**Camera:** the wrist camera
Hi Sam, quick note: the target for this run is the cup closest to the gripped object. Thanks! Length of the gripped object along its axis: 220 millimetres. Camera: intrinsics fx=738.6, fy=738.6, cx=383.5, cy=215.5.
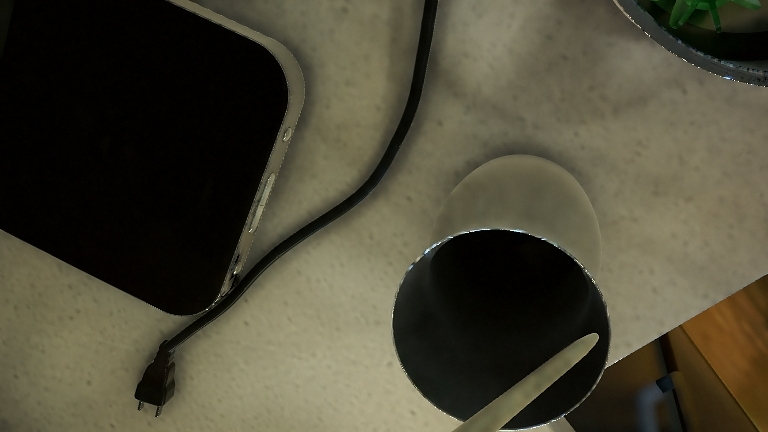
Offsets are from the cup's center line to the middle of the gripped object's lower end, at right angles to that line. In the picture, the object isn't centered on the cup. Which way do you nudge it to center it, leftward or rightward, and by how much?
Leftward, 34 mm
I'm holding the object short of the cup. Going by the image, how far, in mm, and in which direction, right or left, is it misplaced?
34 mm, right
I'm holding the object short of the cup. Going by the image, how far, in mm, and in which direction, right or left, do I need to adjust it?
34 mm, left
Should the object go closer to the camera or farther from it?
Farther
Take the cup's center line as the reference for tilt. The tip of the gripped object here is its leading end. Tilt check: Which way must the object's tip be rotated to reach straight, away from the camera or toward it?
The tip must be rotated 7.4° toward the camera.
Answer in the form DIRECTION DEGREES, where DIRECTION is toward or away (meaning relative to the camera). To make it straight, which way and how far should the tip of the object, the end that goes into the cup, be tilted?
toward 7.4
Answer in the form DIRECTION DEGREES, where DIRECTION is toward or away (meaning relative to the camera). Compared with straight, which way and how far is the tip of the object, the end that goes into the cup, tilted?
away 7.4
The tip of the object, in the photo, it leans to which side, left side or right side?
right
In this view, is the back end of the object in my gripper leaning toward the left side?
Yes
